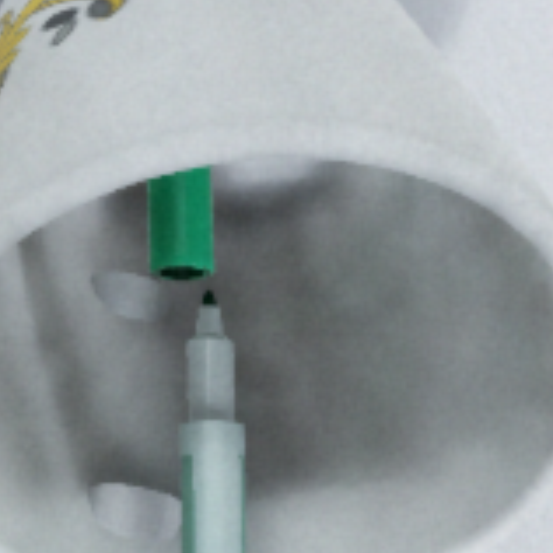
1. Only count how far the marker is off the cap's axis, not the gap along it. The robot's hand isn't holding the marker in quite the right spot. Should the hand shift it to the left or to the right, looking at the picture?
It should shift it to the left.

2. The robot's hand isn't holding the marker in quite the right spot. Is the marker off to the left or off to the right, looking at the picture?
It's off to the right.
